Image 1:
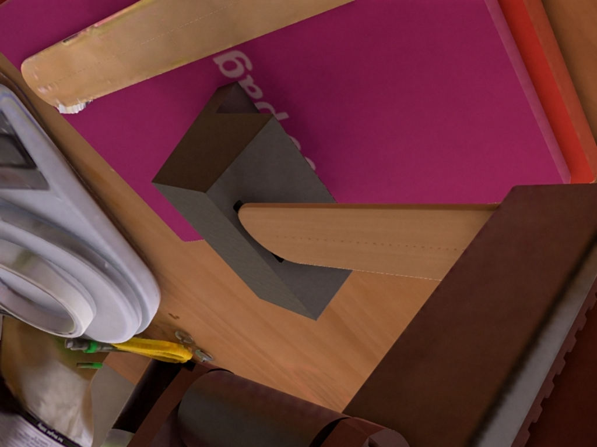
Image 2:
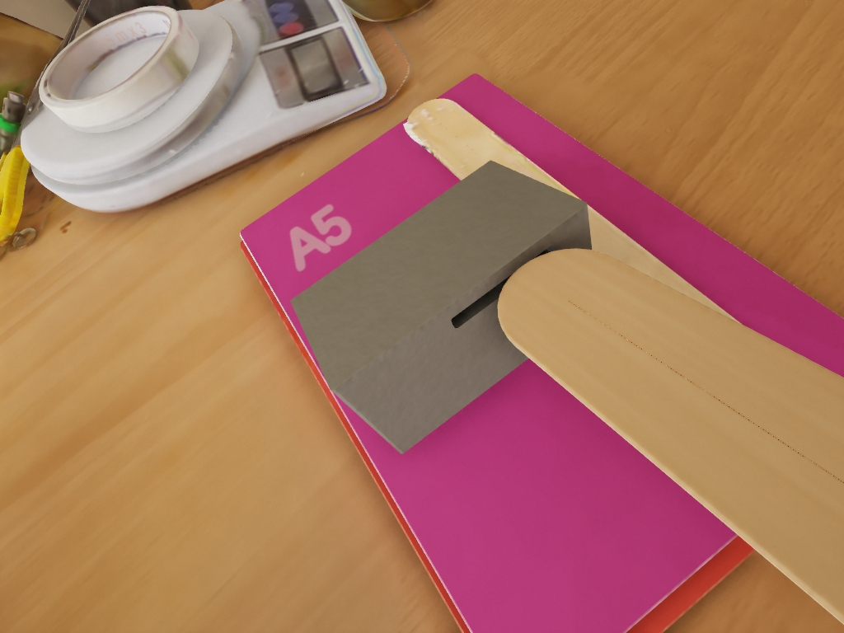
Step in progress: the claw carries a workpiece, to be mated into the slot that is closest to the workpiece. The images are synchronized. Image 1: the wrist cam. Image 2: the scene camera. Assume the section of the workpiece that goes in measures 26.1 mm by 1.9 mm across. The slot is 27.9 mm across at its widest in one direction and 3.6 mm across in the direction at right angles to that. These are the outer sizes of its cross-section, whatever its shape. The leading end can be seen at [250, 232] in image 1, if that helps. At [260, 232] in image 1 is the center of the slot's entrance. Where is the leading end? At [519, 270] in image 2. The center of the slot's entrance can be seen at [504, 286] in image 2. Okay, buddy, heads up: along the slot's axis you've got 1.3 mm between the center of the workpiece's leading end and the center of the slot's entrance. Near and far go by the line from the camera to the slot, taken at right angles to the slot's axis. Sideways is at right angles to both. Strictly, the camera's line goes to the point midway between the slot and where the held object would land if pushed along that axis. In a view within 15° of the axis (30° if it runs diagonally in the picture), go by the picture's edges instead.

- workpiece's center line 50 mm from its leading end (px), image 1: [364, 241]
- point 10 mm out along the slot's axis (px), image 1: [279, 237]
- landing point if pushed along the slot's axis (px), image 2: [515, 267]
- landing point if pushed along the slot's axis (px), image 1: [248, 231]
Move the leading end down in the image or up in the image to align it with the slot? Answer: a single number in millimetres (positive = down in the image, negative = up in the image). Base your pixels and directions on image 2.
+5
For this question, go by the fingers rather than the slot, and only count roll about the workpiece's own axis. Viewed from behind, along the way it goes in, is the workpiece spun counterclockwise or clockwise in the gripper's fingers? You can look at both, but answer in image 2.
counterclockwise
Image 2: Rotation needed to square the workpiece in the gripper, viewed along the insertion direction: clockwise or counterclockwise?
Clockwise
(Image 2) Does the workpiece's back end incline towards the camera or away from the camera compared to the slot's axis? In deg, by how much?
away, 6°
